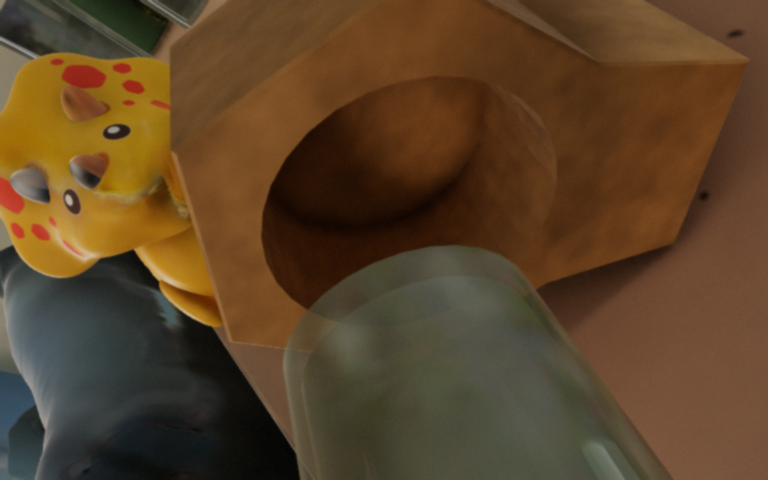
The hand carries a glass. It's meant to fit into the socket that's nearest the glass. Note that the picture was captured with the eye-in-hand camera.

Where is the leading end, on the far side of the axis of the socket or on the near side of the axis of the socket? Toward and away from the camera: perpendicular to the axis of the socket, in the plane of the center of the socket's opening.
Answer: Far side
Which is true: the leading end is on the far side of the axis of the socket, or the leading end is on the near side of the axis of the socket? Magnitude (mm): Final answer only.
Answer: 27.0 mm to the far side
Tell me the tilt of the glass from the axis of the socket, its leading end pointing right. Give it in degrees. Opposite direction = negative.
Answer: -1
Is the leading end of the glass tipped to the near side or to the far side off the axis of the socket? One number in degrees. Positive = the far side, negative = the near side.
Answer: -1
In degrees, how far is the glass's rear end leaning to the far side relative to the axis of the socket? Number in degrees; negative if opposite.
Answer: 1
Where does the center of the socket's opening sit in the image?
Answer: [416, 220]
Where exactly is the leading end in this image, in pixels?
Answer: [412, 345]
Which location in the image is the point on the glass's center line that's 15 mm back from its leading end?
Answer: [435, 399]
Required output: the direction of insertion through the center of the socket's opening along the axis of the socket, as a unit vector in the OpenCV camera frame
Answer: [-0.27, -0.63, 0.73]
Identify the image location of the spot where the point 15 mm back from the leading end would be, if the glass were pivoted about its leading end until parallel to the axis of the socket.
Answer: [434, 399]
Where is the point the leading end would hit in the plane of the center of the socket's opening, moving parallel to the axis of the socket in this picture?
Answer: [401, 317]
